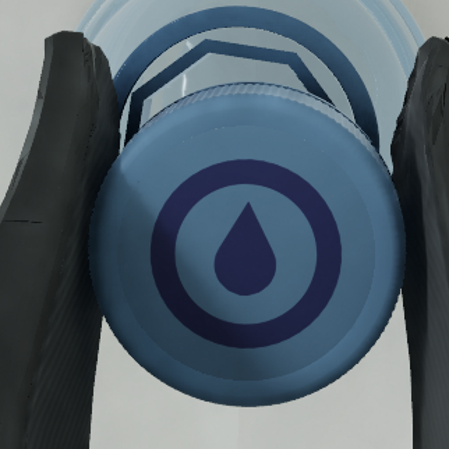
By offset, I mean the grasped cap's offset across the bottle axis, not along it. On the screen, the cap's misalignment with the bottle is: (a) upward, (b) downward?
(b) downward
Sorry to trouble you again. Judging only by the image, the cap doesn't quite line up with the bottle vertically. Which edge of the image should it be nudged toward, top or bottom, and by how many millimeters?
Top, 8 mm
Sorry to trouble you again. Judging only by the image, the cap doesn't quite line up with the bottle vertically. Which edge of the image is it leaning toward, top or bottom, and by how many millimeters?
Bottom, 8 mm
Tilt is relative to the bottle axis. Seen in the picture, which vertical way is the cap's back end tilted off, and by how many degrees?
Down, 3°
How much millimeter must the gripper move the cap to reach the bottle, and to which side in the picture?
2 mm to the left
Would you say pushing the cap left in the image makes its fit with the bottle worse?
No
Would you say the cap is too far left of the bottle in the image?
No
